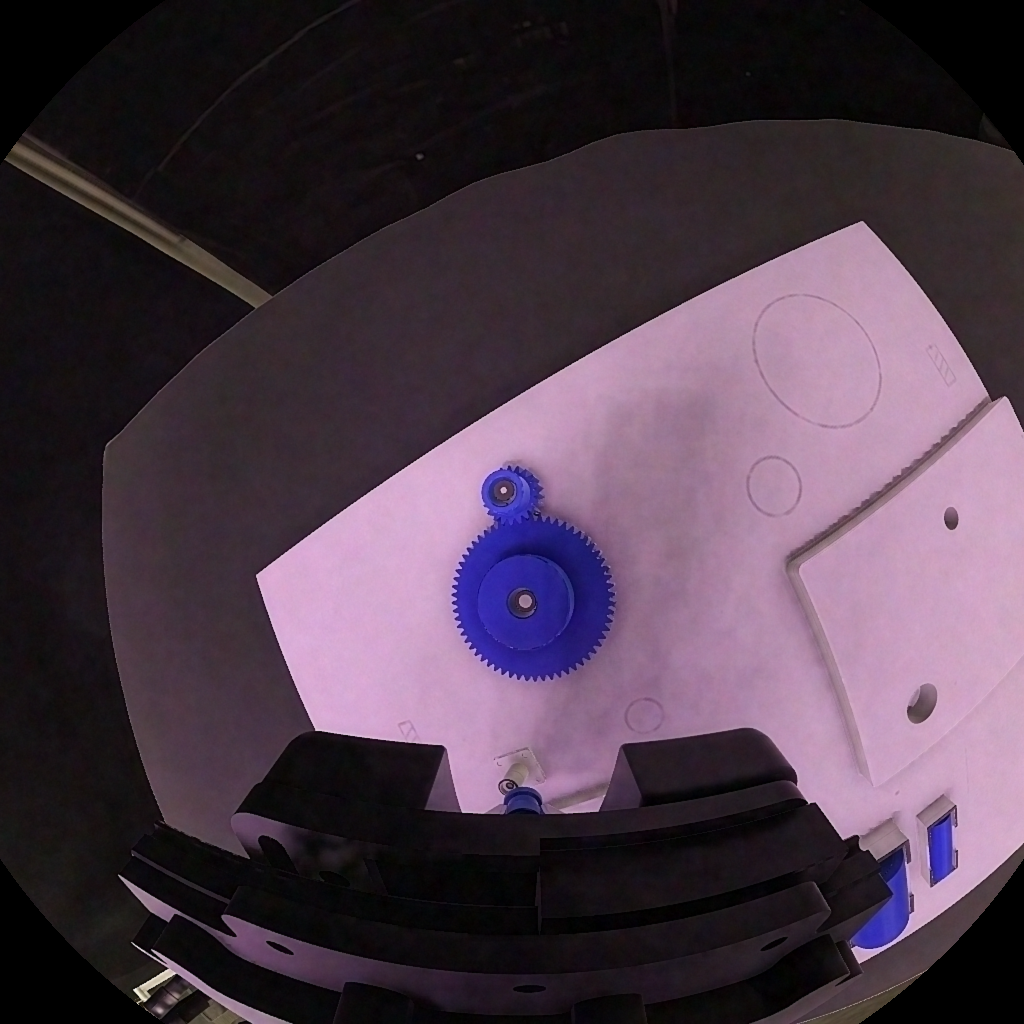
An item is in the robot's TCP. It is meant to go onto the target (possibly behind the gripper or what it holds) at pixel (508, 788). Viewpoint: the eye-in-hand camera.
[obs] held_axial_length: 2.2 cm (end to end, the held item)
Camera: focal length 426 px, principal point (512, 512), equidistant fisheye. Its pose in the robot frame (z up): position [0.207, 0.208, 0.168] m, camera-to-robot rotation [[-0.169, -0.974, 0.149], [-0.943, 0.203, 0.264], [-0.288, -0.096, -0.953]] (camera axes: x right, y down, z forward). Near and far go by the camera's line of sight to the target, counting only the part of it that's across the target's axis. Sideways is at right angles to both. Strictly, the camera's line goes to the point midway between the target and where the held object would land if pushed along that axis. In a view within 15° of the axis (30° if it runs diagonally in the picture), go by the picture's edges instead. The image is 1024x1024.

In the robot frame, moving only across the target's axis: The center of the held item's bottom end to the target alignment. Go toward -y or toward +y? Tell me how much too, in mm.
6.2 mm +y
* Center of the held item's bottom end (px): (523, 801)
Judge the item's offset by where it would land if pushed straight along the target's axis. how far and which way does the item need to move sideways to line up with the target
7.6 mm left
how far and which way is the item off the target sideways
7.6 mm right
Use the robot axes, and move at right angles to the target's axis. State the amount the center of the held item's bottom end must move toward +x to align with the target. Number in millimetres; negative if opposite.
+4.4
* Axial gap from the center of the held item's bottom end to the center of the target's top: 3.0 mm
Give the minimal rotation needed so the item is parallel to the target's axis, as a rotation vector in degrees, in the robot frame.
[-15, 3, 0]
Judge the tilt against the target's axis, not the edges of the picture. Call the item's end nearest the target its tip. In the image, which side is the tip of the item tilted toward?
Left
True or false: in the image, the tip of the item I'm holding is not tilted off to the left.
False
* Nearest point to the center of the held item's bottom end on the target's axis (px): (505, 792)
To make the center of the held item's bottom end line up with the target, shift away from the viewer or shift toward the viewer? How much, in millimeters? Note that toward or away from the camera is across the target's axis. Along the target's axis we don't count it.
0.2 mm toward
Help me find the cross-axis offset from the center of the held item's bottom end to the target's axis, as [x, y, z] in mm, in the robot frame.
[4.4, 6.2, 0.0]
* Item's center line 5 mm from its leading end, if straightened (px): (519, 807)
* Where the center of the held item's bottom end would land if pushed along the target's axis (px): (525, 797)
